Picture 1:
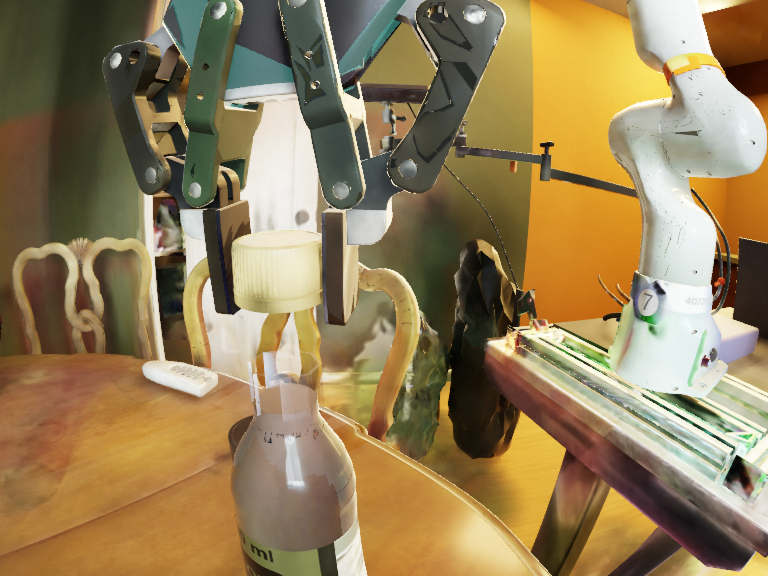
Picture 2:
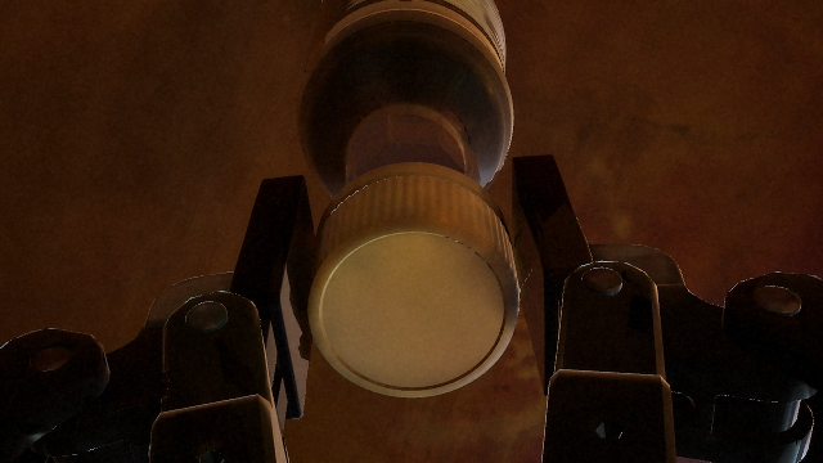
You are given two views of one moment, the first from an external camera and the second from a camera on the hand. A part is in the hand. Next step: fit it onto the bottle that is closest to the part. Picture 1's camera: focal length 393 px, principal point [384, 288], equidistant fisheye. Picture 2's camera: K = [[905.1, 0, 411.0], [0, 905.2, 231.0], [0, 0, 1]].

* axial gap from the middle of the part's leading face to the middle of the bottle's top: 25.4 mm
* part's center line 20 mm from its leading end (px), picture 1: [278, 238]
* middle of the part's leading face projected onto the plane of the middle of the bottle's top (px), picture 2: [411, 201]
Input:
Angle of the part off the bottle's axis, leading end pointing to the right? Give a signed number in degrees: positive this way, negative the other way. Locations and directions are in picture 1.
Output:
2
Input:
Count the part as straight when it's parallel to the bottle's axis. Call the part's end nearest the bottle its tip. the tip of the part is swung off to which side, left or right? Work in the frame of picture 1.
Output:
right
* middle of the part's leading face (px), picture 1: [281, 295]
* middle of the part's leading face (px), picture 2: [412, 252]
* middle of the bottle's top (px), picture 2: [411, 200]
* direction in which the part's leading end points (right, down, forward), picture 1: [-0.02, 0.95, 0.32]
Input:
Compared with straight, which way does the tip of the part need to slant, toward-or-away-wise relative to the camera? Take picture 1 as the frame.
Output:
Toward the camera
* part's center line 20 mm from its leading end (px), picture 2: [414, 318]
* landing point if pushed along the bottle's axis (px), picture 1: [284, 362]
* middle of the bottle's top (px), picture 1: [284, 362]
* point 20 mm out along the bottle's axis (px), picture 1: [282, 310]
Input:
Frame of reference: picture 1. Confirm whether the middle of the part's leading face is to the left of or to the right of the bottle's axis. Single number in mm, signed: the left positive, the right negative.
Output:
0.1
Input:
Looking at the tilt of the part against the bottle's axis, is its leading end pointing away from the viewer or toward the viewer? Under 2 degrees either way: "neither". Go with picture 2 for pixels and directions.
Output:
toward
